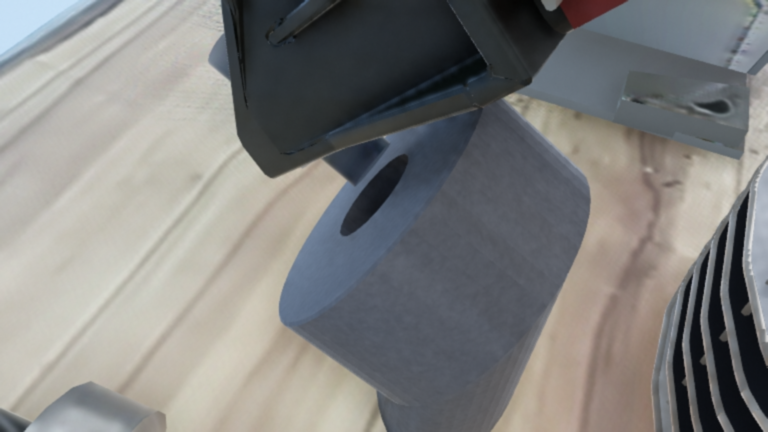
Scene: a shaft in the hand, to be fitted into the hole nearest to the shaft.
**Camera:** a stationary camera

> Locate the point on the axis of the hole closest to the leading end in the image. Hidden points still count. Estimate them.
(358, 182)
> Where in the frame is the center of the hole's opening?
(373, 194)
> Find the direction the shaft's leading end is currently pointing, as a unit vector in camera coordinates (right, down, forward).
[0.77, 0.64, 0.00]
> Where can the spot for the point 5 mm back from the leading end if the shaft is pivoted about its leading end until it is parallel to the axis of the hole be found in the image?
(355, 151)
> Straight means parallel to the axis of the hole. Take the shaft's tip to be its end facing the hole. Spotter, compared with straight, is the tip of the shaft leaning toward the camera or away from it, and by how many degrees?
Toward the camera, 16°
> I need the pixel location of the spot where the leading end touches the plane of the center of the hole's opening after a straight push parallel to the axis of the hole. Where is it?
(387, 177)
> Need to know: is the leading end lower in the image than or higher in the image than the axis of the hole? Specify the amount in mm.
higher, 5.1 mm
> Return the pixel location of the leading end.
(372, 164)
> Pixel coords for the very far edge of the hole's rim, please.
(365, 186)
